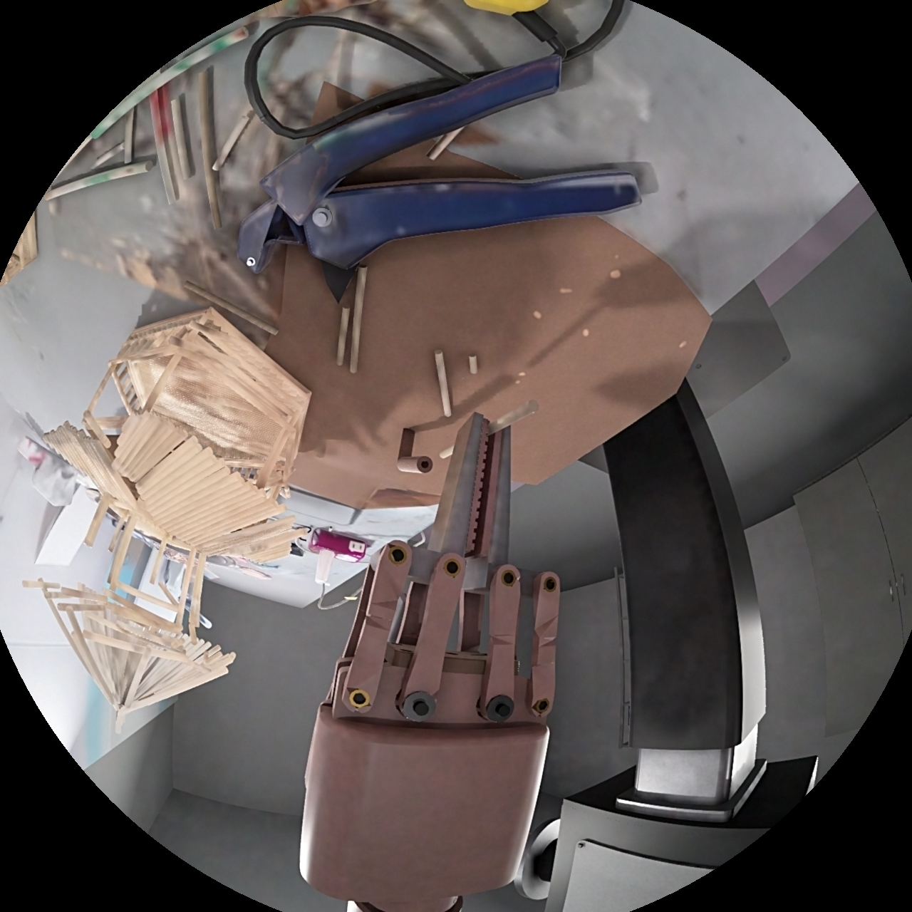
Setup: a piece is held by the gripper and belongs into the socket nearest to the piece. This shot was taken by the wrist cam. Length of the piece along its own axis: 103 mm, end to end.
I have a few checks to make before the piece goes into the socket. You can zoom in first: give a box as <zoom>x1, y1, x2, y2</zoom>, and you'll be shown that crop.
<zoom>390, 400, 490, 500</zoom>
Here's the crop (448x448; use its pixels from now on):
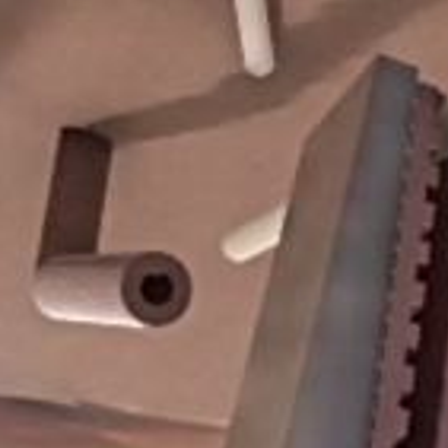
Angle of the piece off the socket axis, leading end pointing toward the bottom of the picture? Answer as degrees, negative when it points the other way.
8.0
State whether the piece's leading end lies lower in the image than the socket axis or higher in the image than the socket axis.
higher
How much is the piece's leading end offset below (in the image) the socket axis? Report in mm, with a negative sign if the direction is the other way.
-5.9
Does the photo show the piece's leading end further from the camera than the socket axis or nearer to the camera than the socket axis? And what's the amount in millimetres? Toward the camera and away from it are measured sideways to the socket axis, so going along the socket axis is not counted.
7.6 mm further
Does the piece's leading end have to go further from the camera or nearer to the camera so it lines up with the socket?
nearer
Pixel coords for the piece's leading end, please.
(237, 245)
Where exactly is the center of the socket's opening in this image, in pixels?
(156, 289)
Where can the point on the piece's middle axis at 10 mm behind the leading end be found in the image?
(259, 233)
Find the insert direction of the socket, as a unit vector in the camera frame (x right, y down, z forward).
[-0.40, 0.02, 0.92]
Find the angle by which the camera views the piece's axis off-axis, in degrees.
19.5
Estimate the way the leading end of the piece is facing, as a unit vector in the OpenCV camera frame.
[-0.33, 0.16, 0.93]
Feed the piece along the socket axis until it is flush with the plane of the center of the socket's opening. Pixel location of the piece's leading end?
(205, 247)
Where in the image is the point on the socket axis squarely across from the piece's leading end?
(186, 289)
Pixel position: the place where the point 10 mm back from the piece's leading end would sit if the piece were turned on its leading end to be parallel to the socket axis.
(265, 243)
